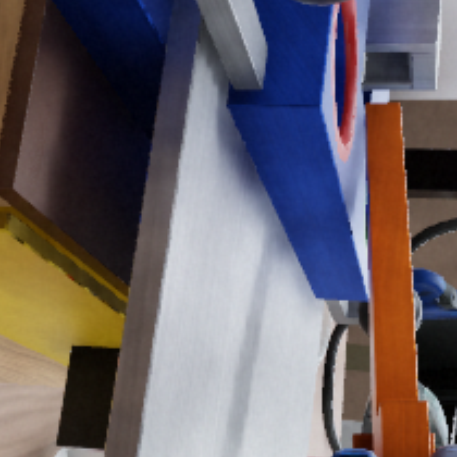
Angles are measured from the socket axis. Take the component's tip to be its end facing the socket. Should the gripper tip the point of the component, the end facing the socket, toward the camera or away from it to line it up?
Toward the camera
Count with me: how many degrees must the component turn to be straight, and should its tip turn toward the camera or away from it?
9 degrees, toward the camera.
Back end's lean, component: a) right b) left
a
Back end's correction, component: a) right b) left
b
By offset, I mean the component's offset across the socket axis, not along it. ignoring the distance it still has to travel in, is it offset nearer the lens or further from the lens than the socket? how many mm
nearer the lens, 1.7 mm
